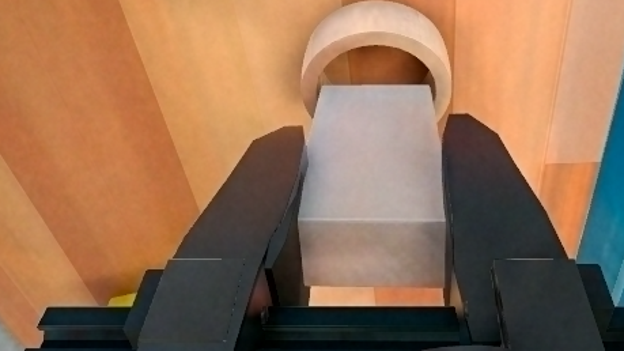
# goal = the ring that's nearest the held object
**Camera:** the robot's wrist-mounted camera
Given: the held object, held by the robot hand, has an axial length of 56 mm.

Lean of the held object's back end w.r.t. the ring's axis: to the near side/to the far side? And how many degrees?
Near side, 16°
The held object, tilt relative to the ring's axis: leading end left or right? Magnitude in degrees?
Right, 1°
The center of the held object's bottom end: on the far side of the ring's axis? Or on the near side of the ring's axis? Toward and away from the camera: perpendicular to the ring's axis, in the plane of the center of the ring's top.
Far side
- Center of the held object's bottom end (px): (376,134)
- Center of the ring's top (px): (376,94)
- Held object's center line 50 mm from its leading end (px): (372,265)
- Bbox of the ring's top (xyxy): [301, 31, 452, 147]
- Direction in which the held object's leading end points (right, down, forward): [0.04, -0.36, 0.93]
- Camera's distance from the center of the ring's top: 14.9 cm
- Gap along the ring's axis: 4 mm
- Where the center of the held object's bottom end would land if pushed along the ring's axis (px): (376,123)
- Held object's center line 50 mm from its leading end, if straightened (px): (376,313)
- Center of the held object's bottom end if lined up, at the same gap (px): (376,105)
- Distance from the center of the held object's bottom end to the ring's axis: 11 mm
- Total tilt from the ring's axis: 16°
